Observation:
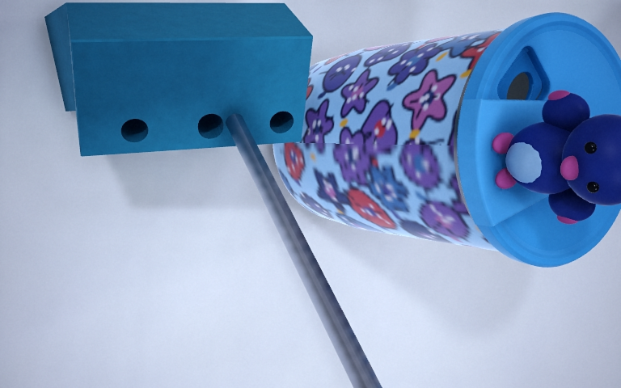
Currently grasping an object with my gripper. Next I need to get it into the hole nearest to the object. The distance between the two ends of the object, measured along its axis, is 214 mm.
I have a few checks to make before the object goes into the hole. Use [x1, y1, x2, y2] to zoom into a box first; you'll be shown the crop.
[170, 60, 290, 180]
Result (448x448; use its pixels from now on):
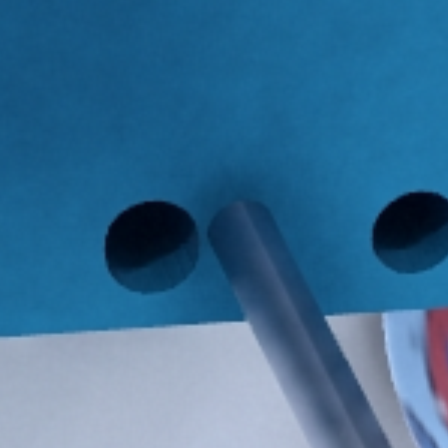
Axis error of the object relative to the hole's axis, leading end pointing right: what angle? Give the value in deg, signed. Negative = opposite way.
-1
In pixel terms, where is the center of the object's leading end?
[239, 226]
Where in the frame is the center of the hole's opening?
[152, 247]
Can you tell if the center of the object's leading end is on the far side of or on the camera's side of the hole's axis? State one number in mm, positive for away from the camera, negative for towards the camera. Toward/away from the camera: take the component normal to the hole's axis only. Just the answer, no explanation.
0
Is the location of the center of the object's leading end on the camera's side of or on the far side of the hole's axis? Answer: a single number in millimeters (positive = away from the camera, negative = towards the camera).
0
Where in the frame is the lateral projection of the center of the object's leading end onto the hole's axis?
[159, 264]
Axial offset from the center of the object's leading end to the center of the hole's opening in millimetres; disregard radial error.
3 mm
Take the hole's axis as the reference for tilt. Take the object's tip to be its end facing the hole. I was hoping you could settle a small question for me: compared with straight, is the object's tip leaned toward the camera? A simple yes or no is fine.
Yes
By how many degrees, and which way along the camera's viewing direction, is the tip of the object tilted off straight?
9° toward the camera
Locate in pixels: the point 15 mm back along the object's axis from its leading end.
[293, 328]
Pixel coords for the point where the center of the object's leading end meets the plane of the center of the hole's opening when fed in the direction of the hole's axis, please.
[231, 210]
